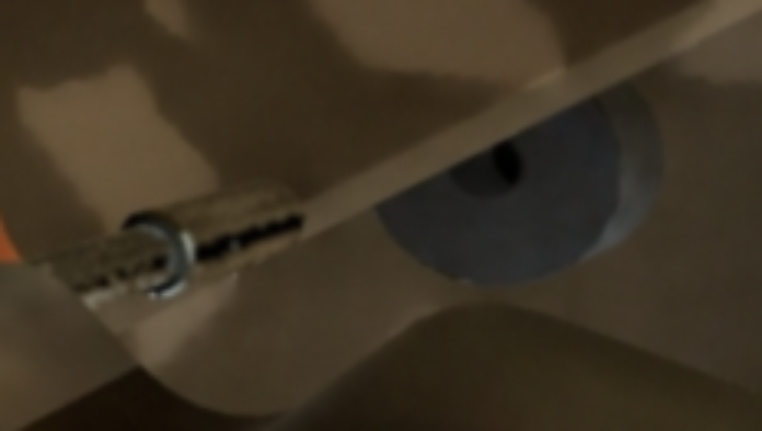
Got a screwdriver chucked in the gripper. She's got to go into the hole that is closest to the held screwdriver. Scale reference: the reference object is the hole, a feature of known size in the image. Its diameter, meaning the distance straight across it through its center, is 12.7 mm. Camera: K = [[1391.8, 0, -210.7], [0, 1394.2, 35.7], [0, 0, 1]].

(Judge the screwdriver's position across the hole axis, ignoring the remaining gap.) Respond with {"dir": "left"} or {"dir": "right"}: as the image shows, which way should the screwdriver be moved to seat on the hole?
{"dir": "left"}
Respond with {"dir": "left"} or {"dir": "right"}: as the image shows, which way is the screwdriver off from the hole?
{"dir": "right"}
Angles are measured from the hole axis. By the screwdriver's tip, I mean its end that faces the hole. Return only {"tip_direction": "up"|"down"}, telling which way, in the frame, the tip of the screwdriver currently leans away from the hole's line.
{"tip_direction": "up"}
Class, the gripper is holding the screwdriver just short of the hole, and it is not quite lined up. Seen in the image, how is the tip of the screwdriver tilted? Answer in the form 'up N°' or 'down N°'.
up 2.0°
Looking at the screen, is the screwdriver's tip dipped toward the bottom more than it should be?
No
